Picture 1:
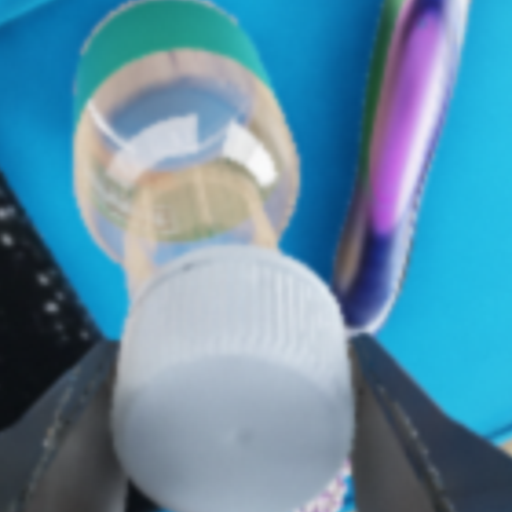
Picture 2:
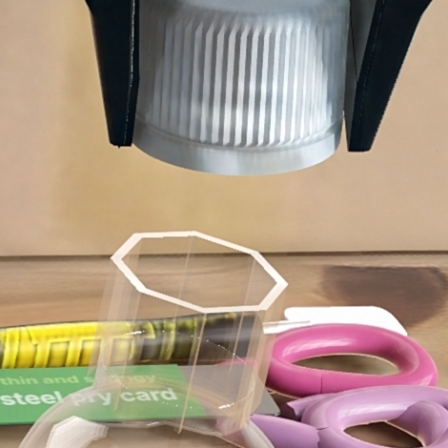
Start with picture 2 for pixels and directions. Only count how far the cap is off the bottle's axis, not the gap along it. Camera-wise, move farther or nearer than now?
Nearer

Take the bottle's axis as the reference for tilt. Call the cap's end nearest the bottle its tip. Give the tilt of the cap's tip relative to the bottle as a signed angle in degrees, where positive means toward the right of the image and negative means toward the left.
+8°
